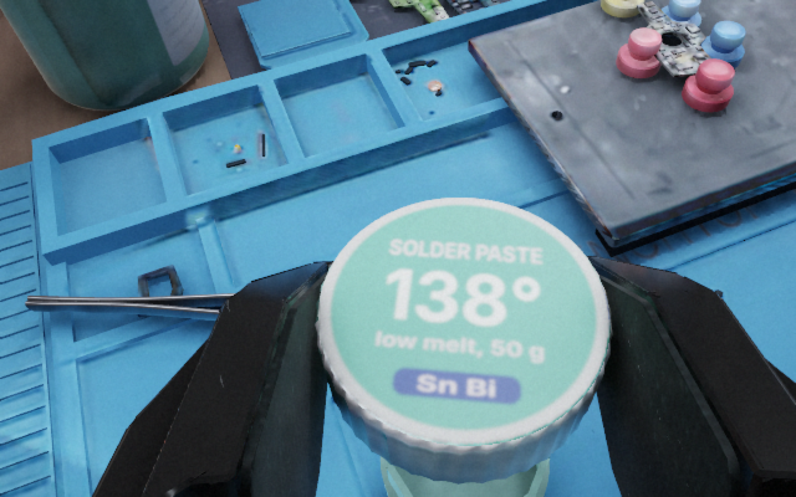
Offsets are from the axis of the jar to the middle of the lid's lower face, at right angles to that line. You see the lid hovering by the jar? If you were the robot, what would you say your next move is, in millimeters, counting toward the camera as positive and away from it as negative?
-2 mm
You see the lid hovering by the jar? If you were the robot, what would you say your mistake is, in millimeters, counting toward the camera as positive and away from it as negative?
+2 mm
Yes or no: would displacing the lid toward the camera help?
No
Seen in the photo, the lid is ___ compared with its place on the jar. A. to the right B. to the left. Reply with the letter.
B
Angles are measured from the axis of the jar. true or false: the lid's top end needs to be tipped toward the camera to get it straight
true
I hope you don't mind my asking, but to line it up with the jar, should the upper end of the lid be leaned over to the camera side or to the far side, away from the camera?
Camera side
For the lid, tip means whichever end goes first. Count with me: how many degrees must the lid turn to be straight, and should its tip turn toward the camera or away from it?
2 degrees, away from the camera.
